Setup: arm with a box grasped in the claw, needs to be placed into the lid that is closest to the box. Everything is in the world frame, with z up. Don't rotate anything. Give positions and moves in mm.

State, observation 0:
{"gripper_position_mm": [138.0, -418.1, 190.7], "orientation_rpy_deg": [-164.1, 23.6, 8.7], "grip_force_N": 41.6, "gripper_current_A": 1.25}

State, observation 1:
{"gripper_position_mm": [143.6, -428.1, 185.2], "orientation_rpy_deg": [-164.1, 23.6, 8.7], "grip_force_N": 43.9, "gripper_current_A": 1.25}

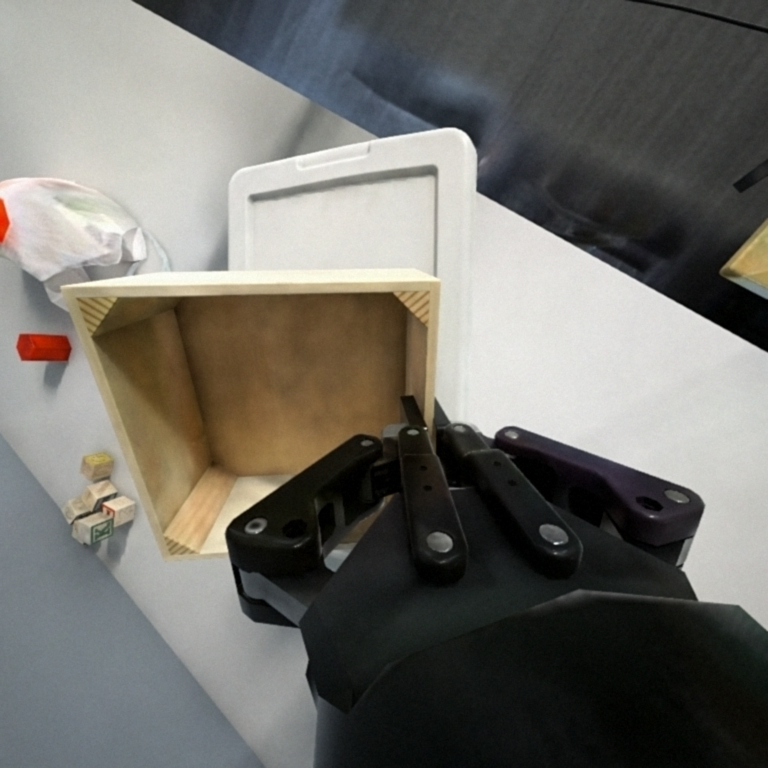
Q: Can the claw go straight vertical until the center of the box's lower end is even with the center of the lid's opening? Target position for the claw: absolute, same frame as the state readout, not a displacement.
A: [143.6, -428.1, 129.9]
